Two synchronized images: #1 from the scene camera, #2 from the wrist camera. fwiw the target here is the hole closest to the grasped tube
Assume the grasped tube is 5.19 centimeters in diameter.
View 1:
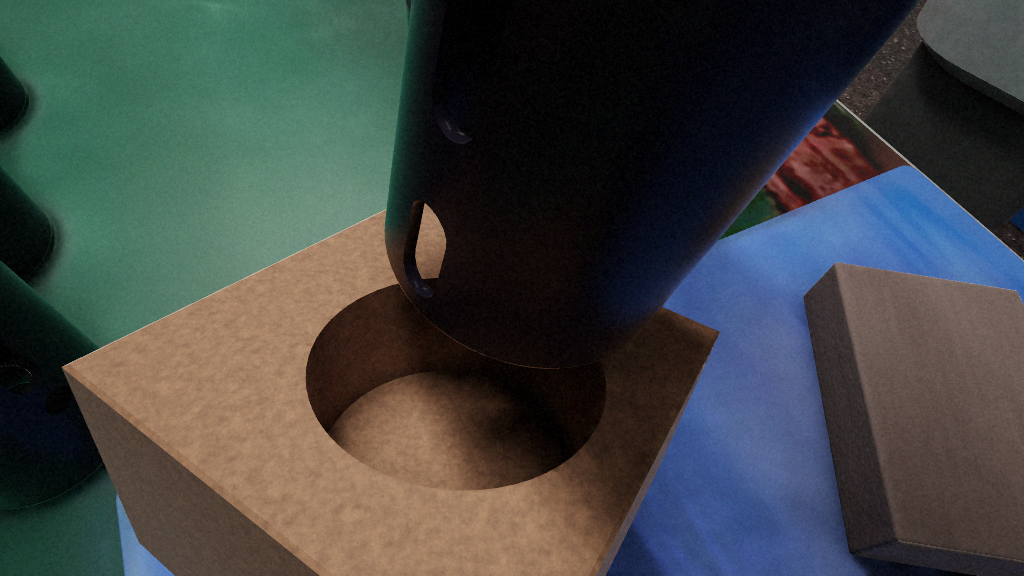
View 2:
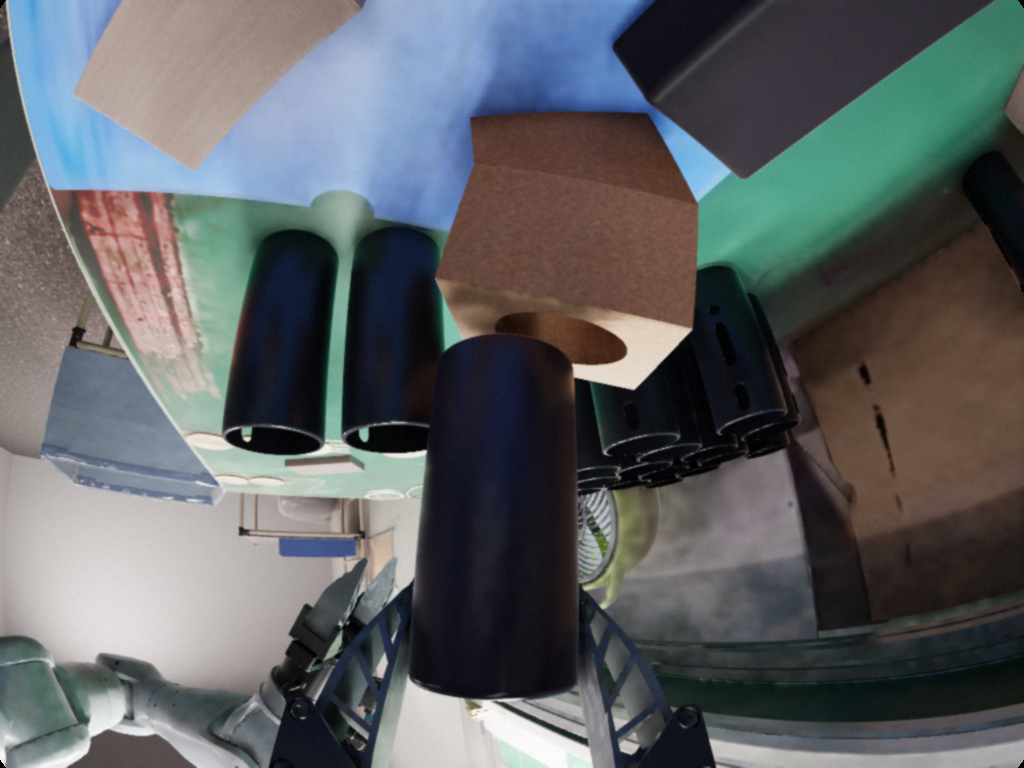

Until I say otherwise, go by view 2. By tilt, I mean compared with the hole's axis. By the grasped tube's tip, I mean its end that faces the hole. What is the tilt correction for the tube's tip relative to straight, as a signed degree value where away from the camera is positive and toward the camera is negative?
-17°
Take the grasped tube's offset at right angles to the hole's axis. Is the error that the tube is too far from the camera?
Yes
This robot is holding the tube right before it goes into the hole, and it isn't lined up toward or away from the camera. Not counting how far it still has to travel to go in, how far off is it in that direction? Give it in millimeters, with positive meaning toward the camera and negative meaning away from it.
-1.1 mm
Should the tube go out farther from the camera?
No
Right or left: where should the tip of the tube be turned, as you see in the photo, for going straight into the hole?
right
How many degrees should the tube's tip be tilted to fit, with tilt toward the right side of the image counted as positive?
10°
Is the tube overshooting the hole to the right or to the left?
left
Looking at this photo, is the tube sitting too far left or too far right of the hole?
It's sitting too far left.
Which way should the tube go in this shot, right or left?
It should go right.
